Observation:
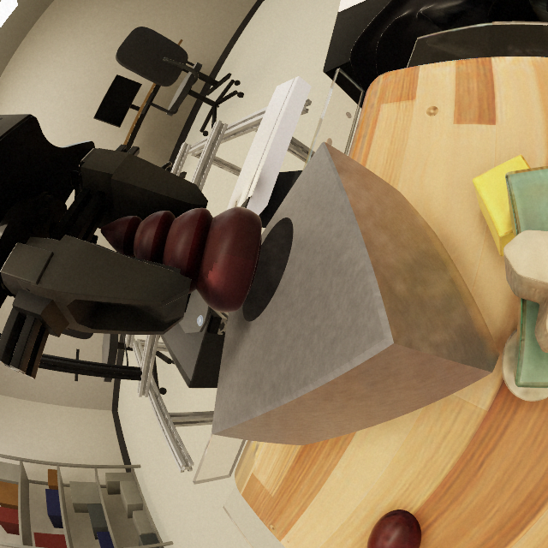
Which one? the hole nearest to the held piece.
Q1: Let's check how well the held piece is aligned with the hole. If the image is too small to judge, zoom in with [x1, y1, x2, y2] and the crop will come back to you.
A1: [70, 90, 380, 400]
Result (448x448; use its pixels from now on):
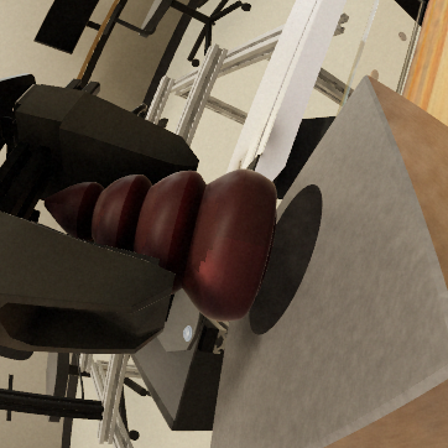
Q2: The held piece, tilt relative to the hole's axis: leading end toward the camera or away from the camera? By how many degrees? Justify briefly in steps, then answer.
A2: If it were straight, the held piece would be seen about 77° from end-on
It's seen about 81° from end-on
Its tail end leans 81 - 77 = 4° away from the camera, so its leading end points toward the camera
=> 4° toward
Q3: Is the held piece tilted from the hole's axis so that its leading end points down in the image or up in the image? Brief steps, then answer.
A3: Leading end at (263, 252)
50 mm back along its center line: (54, 204)
If it were straight, that would be at (58, 171)
The difference has a component of 32.4 px down in the image
At about 4.51 px/mm, that's 32.4 / 4.51 = 7.2 mm
Its tail end leans asin(7.2 / 50) = 8° that way, so its leading end points up in the image
=> Up
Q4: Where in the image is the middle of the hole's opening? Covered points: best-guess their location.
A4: (281, 257)
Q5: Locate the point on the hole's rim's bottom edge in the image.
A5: (252, 331)
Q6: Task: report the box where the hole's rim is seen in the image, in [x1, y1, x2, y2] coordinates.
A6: [249, 184, 322, 334]
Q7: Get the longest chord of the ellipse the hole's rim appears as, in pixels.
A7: 161
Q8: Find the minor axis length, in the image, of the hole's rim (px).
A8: 46
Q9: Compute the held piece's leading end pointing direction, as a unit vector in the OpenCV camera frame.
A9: [0.95, 0.22, 0.24]
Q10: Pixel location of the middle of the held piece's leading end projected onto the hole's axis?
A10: (263, 250)
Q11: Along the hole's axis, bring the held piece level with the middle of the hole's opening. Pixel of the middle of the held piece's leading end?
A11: (281, 259)
